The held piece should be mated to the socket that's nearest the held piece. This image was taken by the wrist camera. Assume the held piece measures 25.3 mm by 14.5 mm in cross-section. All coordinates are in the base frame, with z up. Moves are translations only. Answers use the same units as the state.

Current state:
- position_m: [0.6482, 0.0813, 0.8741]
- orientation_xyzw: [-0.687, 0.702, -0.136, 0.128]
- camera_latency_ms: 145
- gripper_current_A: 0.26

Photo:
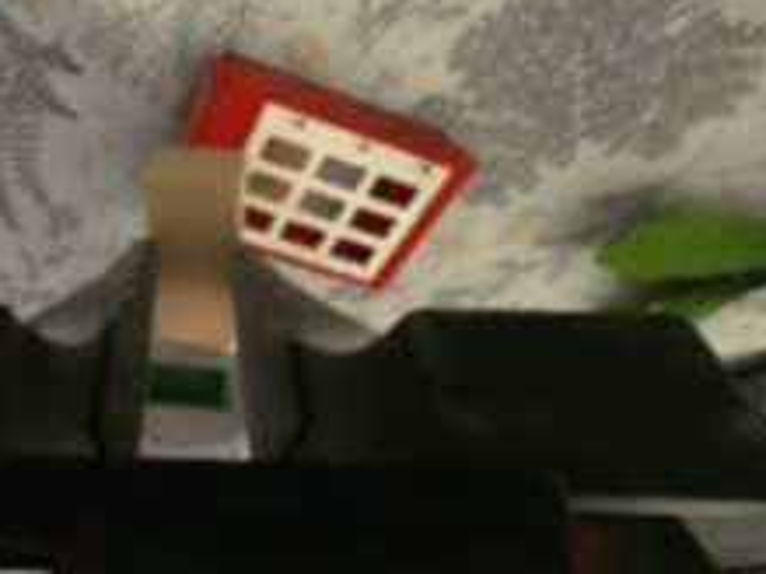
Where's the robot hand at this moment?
[0.6482, 0.0813, 0.8741]

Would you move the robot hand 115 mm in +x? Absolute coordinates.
[0.7632, 0.0813, 0.8741]
